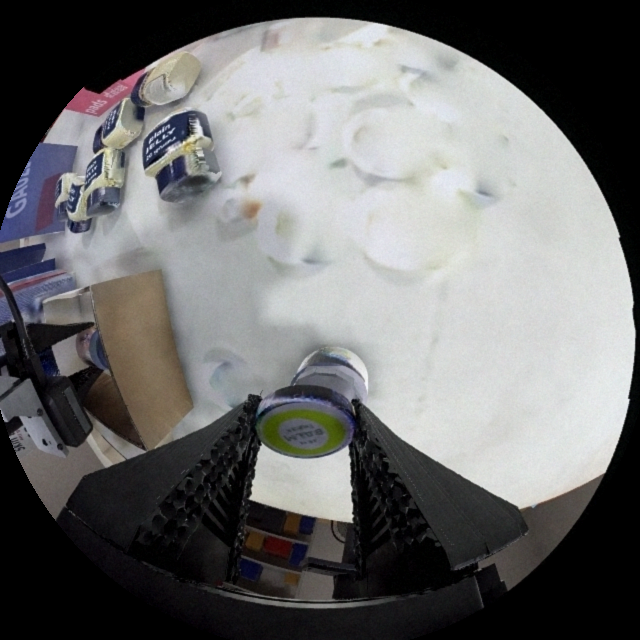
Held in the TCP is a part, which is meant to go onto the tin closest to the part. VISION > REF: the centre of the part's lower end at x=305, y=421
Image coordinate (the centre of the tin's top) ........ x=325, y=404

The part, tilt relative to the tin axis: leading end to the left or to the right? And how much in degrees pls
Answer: Left, 12 deg

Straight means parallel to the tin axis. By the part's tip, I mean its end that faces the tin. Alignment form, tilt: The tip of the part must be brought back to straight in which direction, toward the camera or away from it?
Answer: The tip must be brought back 4° away from the camera.

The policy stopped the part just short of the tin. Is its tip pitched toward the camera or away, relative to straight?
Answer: Its tip is pitched toward the camera.

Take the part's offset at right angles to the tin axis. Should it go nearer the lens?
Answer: No

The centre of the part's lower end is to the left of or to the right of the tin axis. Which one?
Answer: Left

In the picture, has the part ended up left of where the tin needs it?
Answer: Yes

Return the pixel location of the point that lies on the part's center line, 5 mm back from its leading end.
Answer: x=304, y=430

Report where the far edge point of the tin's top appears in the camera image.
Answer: x=316, y=428

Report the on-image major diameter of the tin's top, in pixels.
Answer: 73 px

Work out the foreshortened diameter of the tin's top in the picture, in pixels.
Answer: 56 px

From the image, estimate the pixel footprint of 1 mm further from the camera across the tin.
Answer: 1.6

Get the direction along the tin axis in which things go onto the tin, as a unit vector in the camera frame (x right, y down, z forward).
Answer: [0.19, -0.30, 0.94]

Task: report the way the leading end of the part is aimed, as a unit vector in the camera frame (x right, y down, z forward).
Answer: [0.00, -0.42, 0.91]

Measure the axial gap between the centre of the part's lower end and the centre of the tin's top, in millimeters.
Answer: 16.8 mm

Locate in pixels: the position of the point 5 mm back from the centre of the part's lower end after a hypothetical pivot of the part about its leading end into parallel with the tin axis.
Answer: x=302, y=429

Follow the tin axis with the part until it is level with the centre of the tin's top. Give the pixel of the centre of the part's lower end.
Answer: x=313, y=397
